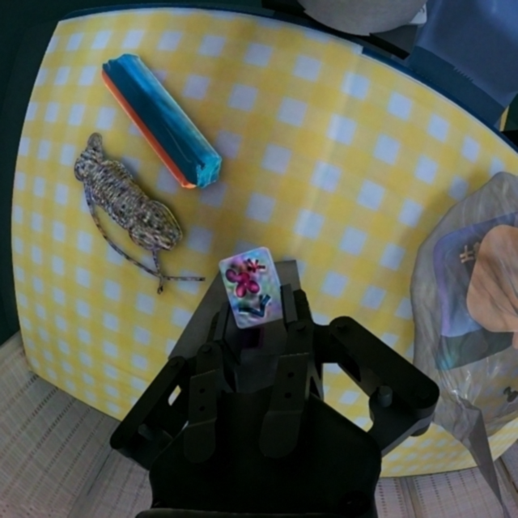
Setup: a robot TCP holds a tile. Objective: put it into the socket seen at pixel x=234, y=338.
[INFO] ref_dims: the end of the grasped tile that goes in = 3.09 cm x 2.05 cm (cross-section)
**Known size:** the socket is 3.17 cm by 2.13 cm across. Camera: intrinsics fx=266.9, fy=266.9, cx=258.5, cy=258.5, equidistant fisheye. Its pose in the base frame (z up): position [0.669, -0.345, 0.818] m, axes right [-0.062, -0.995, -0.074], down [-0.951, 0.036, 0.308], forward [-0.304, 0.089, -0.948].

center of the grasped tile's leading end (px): (264, 320)
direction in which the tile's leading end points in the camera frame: [0.28, 0.96, -0.03]
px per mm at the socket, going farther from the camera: 0.9
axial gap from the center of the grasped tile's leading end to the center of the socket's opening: 9.3 mm
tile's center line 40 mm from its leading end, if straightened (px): (255, 258)
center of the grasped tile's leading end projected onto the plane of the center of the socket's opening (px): (266, 332)
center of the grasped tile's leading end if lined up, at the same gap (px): (231, 326)
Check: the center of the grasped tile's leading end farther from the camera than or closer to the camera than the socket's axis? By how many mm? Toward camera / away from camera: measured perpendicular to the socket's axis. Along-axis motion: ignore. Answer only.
farther, 0.5 mm
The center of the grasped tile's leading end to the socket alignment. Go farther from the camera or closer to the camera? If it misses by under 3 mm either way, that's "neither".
neither
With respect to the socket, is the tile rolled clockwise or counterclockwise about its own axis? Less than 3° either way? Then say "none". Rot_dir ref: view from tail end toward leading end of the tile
none
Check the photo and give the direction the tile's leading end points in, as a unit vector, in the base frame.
[-0.92, -0.25, 0.30]
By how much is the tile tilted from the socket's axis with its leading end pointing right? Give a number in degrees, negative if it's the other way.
6.7
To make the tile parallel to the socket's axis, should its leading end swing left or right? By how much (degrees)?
left, 6.7°
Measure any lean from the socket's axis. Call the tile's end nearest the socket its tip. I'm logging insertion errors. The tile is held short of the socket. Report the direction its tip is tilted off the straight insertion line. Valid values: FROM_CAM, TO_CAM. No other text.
TO_CAM
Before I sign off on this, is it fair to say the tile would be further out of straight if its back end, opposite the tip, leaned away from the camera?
Yes
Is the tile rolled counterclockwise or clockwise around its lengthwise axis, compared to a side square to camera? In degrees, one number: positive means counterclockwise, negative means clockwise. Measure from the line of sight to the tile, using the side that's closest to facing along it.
-9.4
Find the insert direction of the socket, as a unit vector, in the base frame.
[-1.00, -0.07, 0.00]
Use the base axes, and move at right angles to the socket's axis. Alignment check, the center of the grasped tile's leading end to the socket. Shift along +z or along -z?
+z
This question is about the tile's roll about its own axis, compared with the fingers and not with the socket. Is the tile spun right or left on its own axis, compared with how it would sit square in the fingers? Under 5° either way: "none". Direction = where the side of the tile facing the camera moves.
none
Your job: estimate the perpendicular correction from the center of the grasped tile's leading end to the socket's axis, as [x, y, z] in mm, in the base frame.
[-1.5, 20.0, 4.6]
